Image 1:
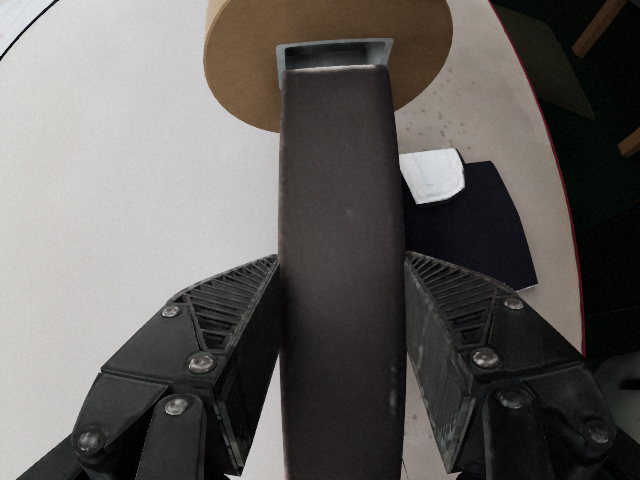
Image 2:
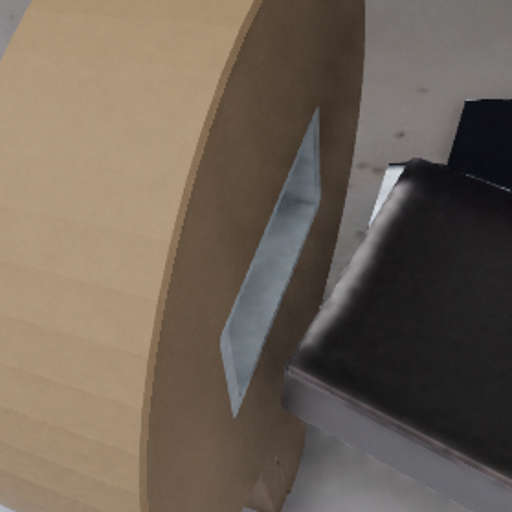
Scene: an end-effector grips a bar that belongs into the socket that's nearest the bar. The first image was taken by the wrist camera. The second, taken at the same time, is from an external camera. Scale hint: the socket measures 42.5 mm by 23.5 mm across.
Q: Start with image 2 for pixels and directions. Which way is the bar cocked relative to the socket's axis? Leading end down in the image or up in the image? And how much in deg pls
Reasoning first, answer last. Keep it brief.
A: Leading end at (342, 285)
10 mm back along its center line: (405, 313)
If it were straight, that would be at (410, 300)
The difference has a component of 14.4 px down in the image
At about 6.38 px/mm, that's 14.4 / 6.38 = 2.3 mm
Its rear end leans asin(2.3 / 10) = 13° that way, so its leading end points up in the image
Answer: up, 13°
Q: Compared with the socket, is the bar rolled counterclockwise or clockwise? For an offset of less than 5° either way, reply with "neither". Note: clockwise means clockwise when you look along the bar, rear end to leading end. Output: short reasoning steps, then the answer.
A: Across its leading end, its midline runs from (279, 390) to (402, 184)
Matched to the socket, that would run from (281, 382) to (398, 195)
So it's rolled about 10° counterclockwise
Answer: counterclockwise
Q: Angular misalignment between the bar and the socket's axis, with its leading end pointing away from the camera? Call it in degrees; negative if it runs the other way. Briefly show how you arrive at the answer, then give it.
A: If it were straight, the bar would be seen about 82° from end-on
It's seen about 85° from end-on
Its rear end leans 85 - 82 = 3° farther from the camera, so its leading end points closer to the camera
Answer: -3
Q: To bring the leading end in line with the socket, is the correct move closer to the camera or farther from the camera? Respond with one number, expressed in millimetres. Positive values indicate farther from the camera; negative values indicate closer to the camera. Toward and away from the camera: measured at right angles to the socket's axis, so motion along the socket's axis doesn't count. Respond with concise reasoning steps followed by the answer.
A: Image 2: leading end at (342, 285), socket at (276, 262)
Image 1: leading end at (336, 80), socket at (334, 63)
Let g be the gap along the axis, d the offset away from image 2's camera, and s the offset downward in image 2
s ≈ 1.4 mm
In image 2 it looks 10.6 mm out along the axis: 0.98 g + 0.21 d = 10.6
In image 1 it looks 7.3 mm out along the axis: 0.7 g + 0.69 d + 0.19 s = 7.3
Solving: g = 11.0 mm, d = -1.0 mm
Answer: 1.0
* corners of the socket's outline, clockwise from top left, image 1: (284, 47), (386, 41), (376, 78), (286, 86)
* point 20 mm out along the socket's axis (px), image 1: (345, 95)
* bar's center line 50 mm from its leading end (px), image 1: (340, 195)
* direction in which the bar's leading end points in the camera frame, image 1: [-0.01, -0.99, 0.13]
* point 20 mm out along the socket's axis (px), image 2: (406, 290)
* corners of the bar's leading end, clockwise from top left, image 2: (412, 151), (392, 214), (277, 408), (281, 370)
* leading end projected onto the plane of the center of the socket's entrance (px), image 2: (273, 269)
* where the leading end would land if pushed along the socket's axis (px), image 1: (330, 63)
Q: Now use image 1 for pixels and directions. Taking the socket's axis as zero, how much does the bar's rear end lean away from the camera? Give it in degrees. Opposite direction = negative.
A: 6
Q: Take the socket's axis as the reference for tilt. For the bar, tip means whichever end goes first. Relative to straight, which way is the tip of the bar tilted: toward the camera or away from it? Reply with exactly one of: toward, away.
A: toward
